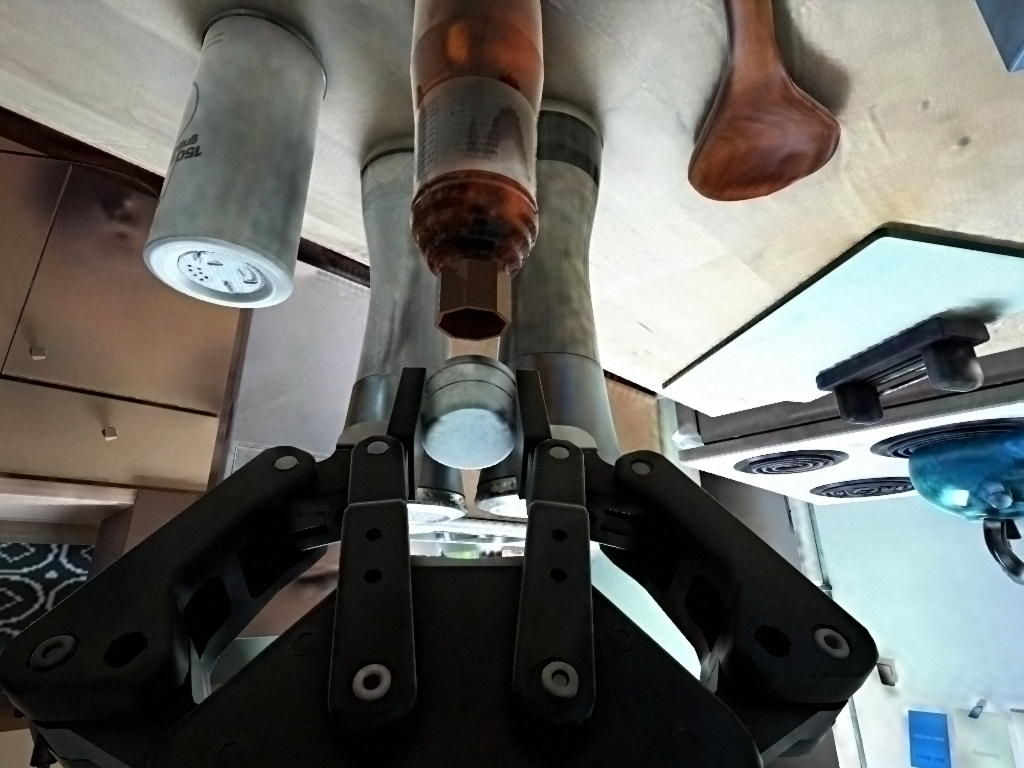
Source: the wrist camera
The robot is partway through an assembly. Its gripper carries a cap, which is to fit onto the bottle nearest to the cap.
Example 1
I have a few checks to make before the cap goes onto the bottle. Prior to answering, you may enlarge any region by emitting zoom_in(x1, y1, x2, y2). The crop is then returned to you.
zoom_in(280, 250, 540, 510)
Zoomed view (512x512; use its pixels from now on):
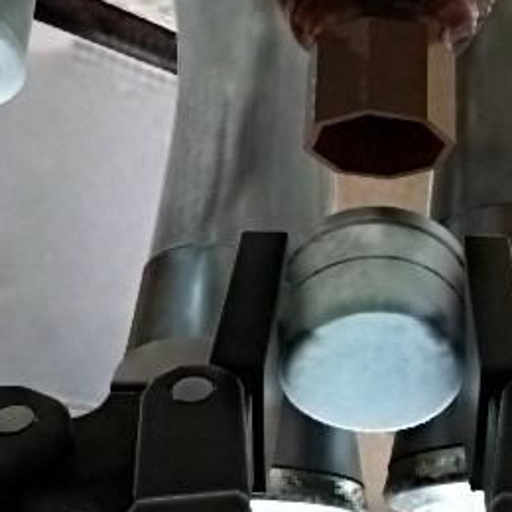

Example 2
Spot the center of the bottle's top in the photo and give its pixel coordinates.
(379, 147)

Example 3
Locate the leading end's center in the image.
(375, 277)

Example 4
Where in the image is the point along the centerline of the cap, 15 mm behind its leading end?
(373, 347)

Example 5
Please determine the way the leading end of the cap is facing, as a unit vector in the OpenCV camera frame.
[-0.04, -0.67, 0.74]

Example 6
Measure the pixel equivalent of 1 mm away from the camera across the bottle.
2.9

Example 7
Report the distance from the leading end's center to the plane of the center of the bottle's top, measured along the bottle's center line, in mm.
20.6

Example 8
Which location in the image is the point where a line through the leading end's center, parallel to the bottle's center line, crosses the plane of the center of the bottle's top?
(378, 159)

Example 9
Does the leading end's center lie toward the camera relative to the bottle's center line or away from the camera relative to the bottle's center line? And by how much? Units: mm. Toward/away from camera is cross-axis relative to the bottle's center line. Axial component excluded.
4.4 mm away

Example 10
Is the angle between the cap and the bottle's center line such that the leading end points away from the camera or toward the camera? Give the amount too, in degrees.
27° away

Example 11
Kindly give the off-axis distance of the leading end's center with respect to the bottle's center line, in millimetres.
4.4
